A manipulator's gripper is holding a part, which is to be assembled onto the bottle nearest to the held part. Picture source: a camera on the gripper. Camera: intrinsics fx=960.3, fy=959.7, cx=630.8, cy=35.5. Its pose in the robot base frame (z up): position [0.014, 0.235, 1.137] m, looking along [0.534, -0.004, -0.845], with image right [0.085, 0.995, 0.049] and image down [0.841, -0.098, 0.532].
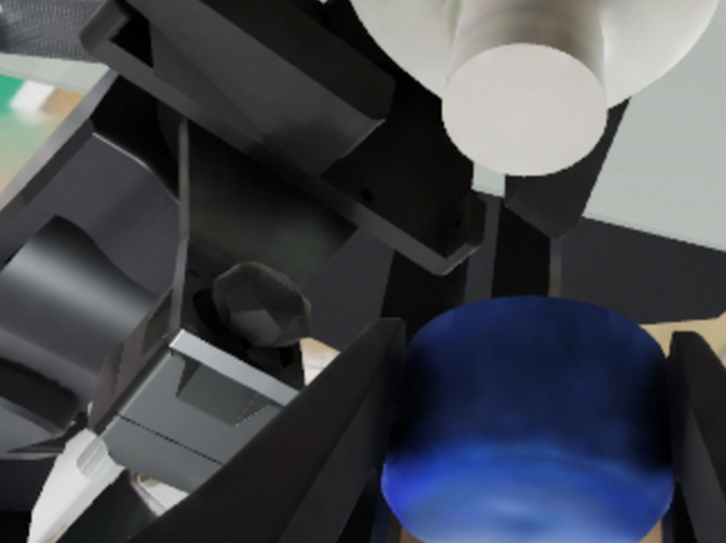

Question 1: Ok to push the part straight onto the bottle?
No. Tilt the part's back end 9° toward the camera, pivoting on its leading end. Shift the part 3.3 mm left and 1.0 mm toward the camera. Then push it straight on.
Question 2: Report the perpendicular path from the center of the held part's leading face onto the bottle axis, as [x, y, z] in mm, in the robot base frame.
[-1.6, -3.1, 0.0]
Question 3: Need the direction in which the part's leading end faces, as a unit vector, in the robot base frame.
[-0.15, 0.05, -0.99]
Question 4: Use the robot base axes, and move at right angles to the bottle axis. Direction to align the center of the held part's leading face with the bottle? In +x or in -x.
-x
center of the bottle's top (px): (525, 113)
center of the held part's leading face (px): (537, 370)
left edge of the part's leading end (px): (404, 364)
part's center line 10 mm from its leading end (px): (530, 462)
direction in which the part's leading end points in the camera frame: [-0.01, -0.65, 0.76]
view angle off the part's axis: 60°
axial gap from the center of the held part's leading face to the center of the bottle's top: 44.9 mm
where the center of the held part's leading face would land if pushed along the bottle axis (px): (547, 119)
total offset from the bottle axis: 3.5 mm
